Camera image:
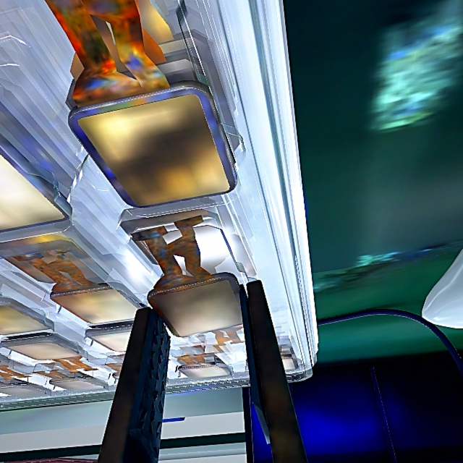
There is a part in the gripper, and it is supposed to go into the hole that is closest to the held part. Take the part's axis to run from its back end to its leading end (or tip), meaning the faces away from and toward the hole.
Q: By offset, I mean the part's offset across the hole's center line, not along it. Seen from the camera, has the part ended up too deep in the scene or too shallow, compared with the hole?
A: Too deep
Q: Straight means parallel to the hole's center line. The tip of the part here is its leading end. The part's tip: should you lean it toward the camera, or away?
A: toward
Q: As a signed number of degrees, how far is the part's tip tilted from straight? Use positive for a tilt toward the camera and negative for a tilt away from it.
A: -9°
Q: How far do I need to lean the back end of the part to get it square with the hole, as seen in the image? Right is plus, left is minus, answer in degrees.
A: -4°
